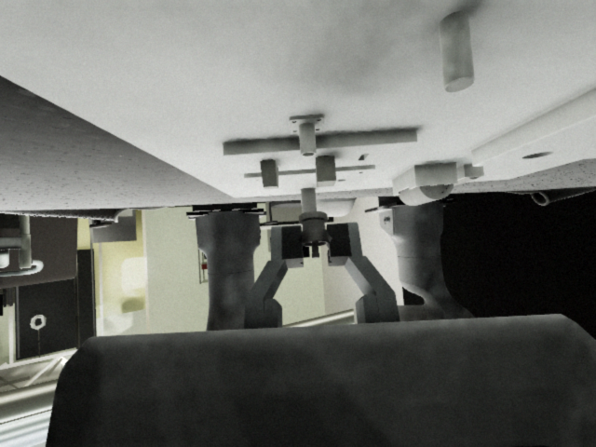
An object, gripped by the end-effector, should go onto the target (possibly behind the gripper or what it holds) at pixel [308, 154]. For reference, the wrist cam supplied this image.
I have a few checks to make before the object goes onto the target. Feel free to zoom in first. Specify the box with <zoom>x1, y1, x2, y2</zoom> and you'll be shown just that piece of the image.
<zoom>200, 100, 370, 270</zoom>
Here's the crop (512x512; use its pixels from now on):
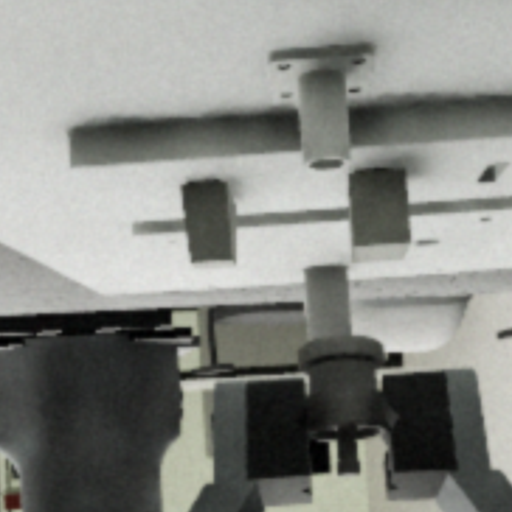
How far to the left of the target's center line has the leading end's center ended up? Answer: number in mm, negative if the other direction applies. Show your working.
Leading end at (340, 348), target at (326, 164)
Gap along the axis ≈ 32.0 mm
Pushed straight on, it lands at (328, 164)
Its miss has a component of 1.2 px to the right
Scale that way ≈ 5.82 px/mm
Offset = 1.2 / 5.82 = 0.2 mm
=> -0.2
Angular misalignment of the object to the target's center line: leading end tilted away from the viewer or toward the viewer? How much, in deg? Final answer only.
away, 14 degrees
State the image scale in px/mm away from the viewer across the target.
1.7
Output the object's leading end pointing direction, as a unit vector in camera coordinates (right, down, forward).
[-0.05, -0.96, 0.29]
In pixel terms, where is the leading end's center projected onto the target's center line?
(339, 348)
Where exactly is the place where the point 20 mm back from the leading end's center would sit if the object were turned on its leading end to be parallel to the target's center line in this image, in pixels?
(348, 465)
